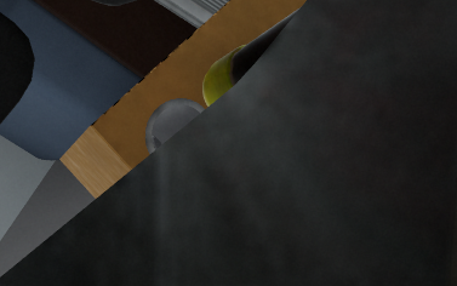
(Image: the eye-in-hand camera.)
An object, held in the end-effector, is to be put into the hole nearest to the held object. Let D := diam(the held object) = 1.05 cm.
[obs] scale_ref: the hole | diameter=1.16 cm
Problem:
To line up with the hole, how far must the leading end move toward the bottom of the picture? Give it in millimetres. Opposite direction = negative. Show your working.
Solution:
Leading end at (225, 91), hole at (180, 133)
Gap along the axis ≈ 27.2 mm
Pushed straight in, it lands at (183, 120)
Its miss has a component of 13.5 px toward the top of the picture
Scale that way ≈ 5.02 px/mm
Offset = 13.5 / 5.02 = 2.7 mm
So: 2.7
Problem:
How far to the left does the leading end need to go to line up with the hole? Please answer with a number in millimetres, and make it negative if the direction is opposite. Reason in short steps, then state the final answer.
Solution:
Leading end at (225, 91), hole at (180, 133)
Gap along the axis ≈ 27.2 mm
Pushed straight in, it lands at (183, 120)
Its miss has a component of 1.2 px to the right
Scale that way ≈ 4.75 px/mm
Offset = 1.2 / 4.75 = 0.3 mm
So: 0.3
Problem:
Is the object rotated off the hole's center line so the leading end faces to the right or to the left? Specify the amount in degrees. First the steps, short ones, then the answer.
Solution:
Leading end at (225, 91)
10 mm back along its center line: (252, 74)
If it were straight, that would be at (244, 78)
The difference has a component of 7.5 px to the right
At about 5.73 px/mm, that's 7.5 / 5.73 = 1.3 mm
Its back end leans asin(1.3 / 10) = 7° that way, so its leading end points to the left
So: Left, 7°
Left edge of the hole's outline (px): (151, 130)
